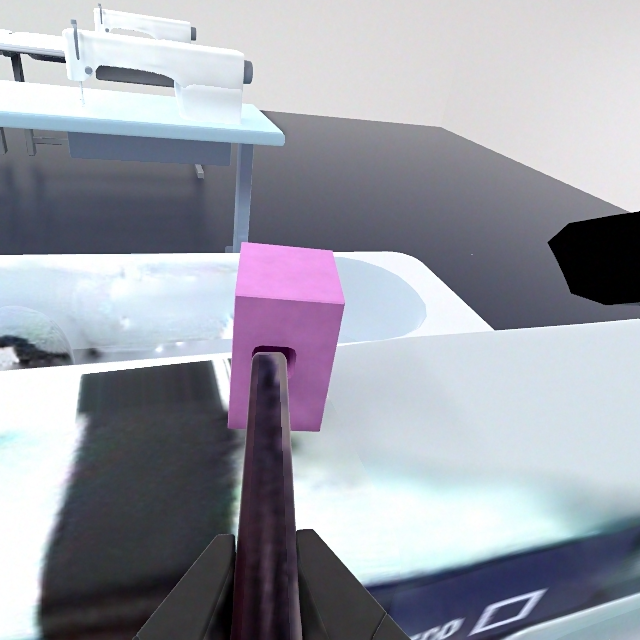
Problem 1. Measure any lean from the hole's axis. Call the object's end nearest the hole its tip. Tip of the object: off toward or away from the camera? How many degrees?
Toward, 10°
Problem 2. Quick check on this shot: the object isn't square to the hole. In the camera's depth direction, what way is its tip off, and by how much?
Toward the camera, 10°
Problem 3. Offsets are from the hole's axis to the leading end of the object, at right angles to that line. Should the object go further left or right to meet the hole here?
right
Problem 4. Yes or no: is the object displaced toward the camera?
Yes
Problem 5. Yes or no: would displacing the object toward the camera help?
No
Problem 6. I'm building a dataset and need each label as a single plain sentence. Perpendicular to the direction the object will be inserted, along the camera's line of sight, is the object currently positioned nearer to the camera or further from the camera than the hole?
It is positioned nearer to the camera.
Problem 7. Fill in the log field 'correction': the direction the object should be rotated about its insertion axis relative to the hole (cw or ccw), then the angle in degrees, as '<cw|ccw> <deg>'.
cw 6
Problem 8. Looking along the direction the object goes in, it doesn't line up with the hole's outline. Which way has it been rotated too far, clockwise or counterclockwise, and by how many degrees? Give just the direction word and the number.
counterclockwise 6
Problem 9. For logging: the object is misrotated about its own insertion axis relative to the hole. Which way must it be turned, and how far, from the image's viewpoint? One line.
clockwise 6 degrees
